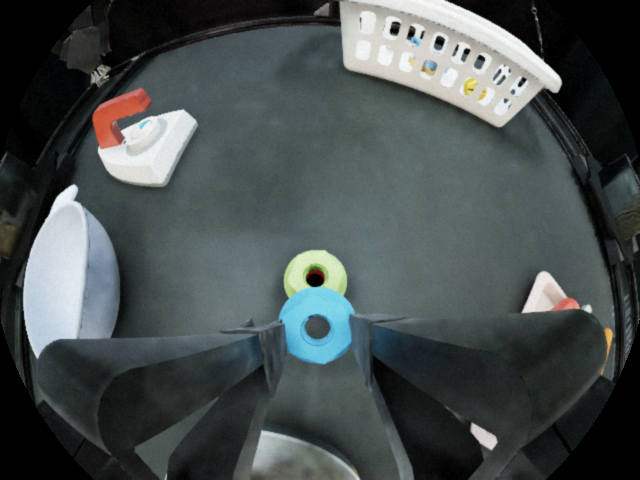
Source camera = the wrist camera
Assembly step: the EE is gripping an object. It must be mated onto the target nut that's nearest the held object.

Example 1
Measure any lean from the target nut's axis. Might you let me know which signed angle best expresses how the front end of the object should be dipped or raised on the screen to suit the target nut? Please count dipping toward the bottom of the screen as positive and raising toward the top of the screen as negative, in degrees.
+8°
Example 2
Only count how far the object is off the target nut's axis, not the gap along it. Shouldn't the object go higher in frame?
Yes
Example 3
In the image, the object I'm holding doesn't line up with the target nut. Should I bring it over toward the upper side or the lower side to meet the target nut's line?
upper
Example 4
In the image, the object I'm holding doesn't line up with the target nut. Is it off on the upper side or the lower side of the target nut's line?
lower
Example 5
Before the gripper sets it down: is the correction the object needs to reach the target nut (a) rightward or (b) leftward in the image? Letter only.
b
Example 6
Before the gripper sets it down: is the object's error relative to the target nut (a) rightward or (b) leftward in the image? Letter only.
a
